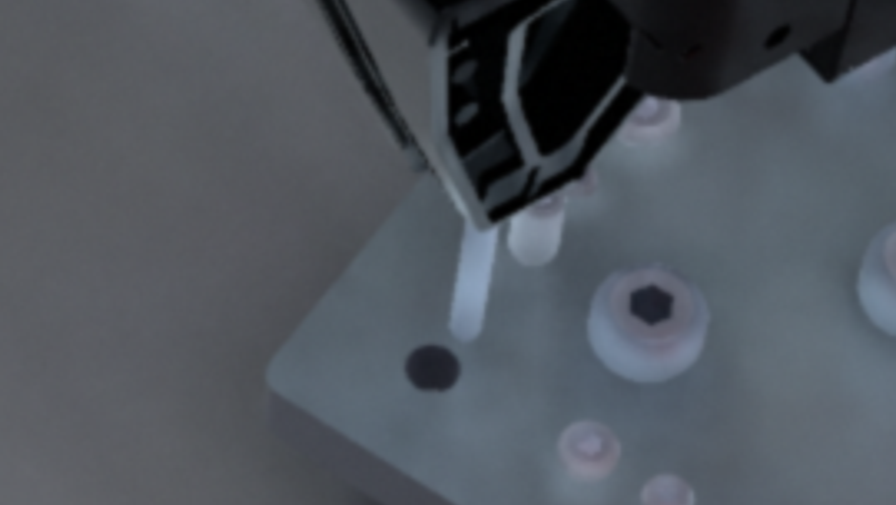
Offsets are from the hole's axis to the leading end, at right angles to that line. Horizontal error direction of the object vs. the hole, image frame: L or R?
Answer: R
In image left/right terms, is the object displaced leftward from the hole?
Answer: No
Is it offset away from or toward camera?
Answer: Away
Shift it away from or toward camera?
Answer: Toward
